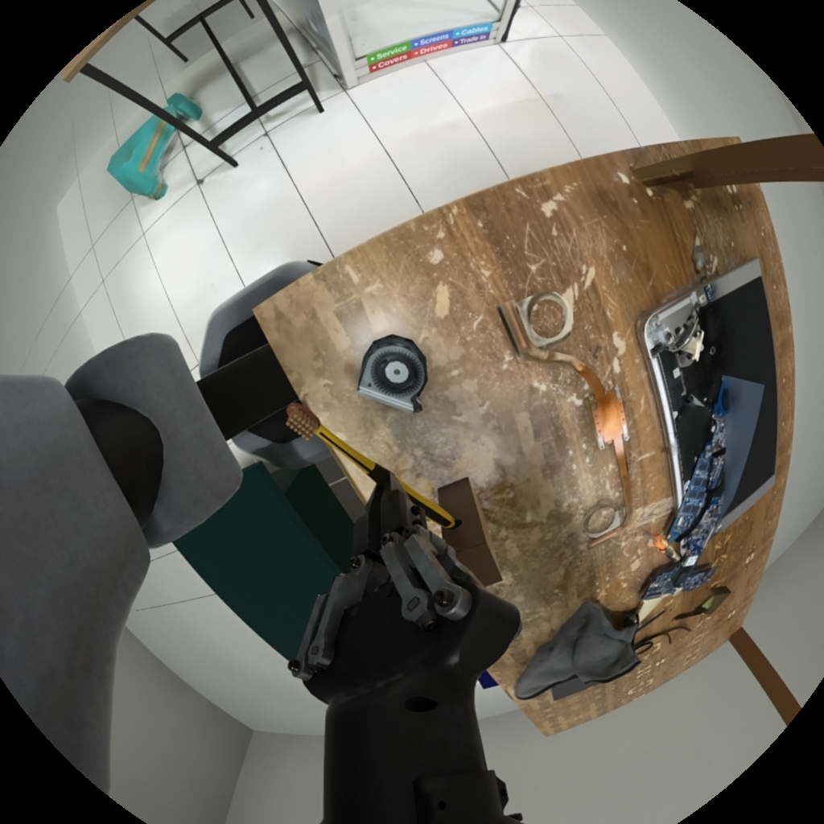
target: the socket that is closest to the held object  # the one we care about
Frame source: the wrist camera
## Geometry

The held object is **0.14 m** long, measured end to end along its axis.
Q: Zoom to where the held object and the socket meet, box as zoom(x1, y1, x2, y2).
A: zoom(390, 450, 490, 550)
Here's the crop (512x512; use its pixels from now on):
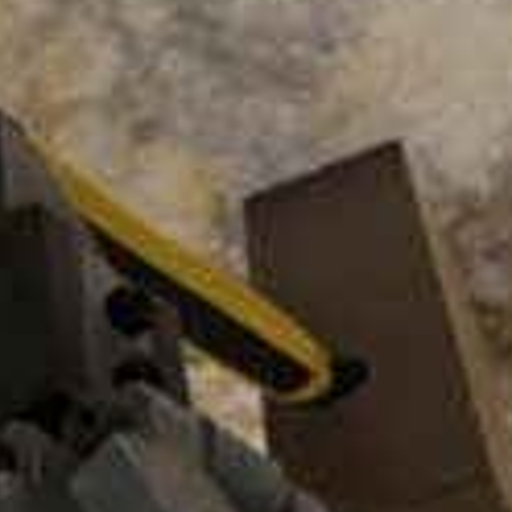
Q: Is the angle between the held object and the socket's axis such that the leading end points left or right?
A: right
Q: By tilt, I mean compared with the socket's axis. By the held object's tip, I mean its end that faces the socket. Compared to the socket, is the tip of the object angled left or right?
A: Right.
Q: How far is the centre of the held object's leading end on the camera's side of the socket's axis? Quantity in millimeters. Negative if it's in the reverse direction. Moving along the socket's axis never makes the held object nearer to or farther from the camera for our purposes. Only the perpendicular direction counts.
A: 4.9
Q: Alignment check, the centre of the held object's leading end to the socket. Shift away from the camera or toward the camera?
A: away
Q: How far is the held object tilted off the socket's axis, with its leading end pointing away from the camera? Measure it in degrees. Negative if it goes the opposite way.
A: 12.5
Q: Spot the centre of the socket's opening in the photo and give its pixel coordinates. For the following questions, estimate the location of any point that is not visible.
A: (327, 382)
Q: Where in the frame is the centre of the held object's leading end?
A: (319, 387)
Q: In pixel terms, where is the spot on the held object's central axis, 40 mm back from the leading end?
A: (128, 257)
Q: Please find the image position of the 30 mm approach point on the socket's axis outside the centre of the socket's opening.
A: (249, 220)
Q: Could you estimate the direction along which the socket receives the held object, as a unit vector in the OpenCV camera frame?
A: [0.41, 0.88, 0.25]
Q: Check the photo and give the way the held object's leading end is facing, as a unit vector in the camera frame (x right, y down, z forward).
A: [0.67, 0.60, 0.44]
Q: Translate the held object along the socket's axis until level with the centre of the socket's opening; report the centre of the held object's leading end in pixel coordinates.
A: (327, 404)
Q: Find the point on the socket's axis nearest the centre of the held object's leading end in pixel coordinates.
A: (319, 365)
